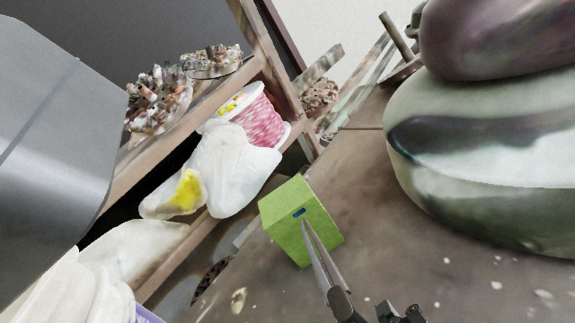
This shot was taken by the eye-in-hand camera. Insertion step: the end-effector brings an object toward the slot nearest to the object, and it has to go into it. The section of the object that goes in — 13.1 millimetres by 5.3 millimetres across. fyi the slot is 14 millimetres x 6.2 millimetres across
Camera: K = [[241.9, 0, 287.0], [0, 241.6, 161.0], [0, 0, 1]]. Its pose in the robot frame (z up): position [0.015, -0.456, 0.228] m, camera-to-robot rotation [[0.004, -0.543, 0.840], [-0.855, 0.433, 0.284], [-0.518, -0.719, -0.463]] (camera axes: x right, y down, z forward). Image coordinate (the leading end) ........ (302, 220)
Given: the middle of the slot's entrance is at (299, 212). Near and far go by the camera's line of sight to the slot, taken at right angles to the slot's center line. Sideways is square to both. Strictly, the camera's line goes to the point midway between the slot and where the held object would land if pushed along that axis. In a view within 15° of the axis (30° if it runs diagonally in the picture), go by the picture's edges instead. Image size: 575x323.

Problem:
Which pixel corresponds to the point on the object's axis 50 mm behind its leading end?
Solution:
(321, 261)

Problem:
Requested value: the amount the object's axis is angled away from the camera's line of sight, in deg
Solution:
46°

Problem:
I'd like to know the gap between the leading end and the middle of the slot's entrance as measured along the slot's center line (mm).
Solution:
9 mm

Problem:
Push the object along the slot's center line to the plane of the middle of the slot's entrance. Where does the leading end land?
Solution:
(299, 214)

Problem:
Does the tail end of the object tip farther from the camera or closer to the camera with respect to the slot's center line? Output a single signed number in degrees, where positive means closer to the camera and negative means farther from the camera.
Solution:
-4

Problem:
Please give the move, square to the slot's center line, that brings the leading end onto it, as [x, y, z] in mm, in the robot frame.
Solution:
[0.2, -0.7, 2.0]

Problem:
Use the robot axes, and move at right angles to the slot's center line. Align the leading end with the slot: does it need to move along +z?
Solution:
yes

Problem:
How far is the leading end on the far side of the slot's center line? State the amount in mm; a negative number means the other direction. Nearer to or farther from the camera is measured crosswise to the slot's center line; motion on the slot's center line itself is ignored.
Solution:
2

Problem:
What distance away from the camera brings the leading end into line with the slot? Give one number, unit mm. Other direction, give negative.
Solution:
-2

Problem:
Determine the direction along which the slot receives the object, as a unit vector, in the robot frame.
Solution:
[0.96, 0.28, 0.00]

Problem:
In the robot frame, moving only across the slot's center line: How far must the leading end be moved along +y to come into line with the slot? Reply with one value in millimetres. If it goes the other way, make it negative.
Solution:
-1

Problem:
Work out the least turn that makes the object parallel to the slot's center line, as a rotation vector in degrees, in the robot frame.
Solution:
[-1, 4, 1]
